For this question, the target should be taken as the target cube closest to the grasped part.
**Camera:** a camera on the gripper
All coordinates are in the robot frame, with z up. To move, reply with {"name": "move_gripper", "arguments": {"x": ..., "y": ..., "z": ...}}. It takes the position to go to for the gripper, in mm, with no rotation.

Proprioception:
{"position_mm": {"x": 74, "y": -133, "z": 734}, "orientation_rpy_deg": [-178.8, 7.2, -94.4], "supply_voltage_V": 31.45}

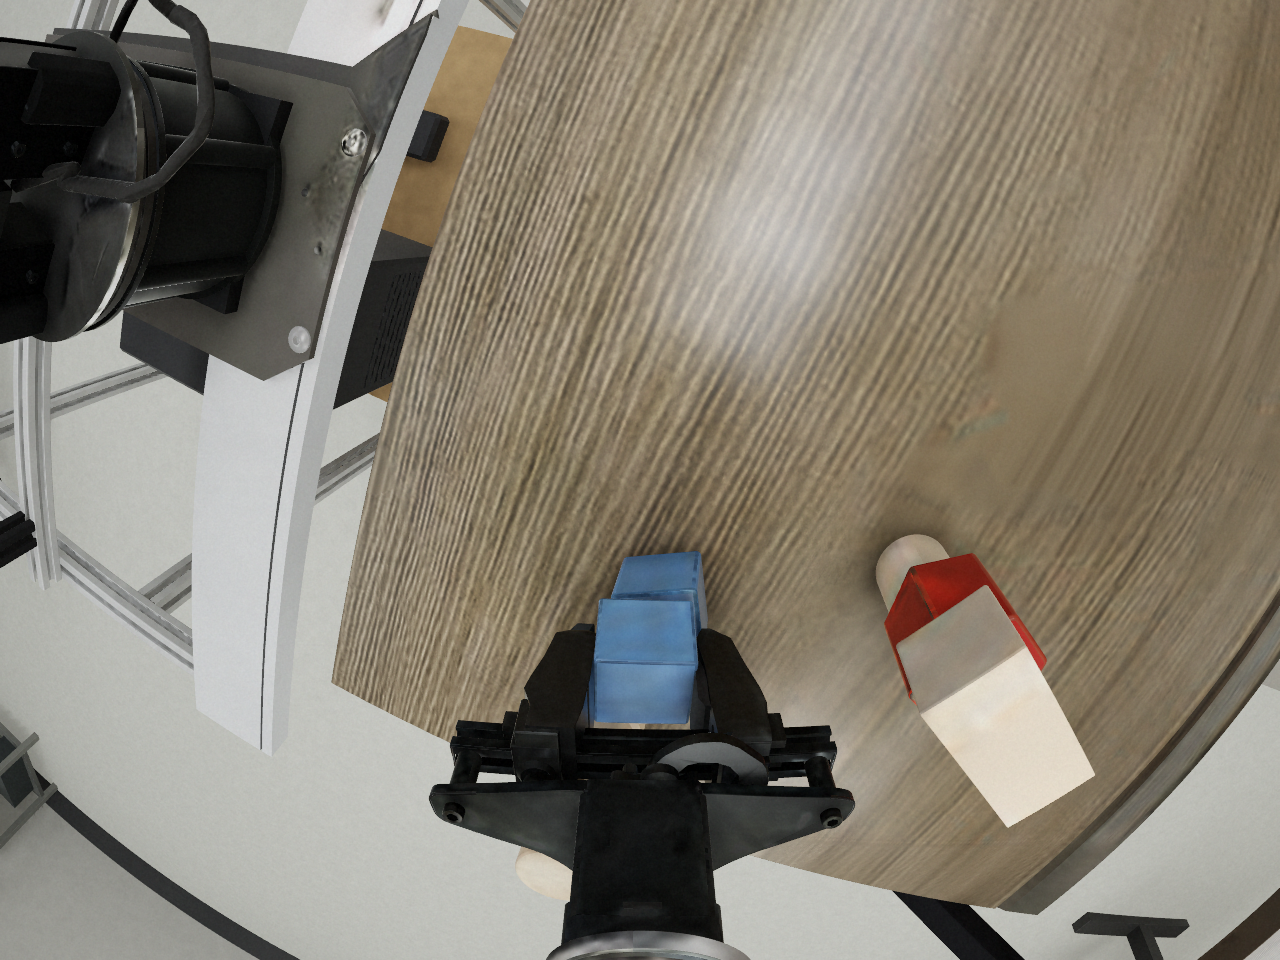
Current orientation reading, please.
[-178.8, 7.2, -94.4]

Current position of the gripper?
{"x": 74, "y": -133, "z": 734}

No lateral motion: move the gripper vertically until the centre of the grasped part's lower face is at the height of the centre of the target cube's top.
{"name": "move_gripper", "arguments": {"x": 74, "y": -133, "z": 727}}

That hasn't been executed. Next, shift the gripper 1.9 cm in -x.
{"name": "move_gripper", "arguments": {"x": 55, "y": -133, "z": 734}}
